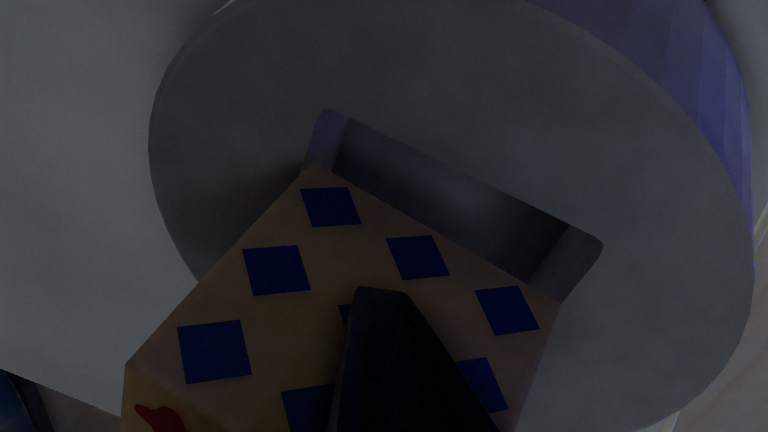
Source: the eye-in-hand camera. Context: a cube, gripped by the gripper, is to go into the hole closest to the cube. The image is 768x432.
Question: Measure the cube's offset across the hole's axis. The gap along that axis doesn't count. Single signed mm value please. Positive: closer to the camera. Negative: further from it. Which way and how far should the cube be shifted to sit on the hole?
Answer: 11
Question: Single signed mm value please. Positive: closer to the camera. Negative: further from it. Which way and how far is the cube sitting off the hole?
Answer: -11
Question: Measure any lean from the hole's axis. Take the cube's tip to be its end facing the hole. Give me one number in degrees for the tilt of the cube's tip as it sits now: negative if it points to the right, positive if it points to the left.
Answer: -6°
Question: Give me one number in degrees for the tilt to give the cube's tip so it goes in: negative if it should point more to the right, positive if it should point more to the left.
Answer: +6°
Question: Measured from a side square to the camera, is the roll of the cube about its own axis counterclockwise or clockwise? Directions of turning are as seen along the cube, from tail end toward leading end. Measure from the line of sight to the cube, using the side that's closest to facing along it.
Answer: Counterclockwise
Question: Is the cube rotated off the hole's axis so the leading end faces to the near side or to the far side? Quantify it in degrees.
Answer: Far side, 1 degree
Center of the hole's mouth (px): (413, 267)
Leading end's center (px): (395, 309)
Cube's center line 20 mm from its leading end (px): (354, 374)
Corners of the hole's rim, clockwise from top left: (317, 102), (611, 243), (487, 394), (267, 285)
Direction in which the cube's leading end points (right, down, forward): [0.42, -0.57, 0.70]
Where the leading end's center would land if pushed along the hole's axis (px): (401, 296)
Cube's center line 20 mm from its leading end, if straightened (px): (362, 380)
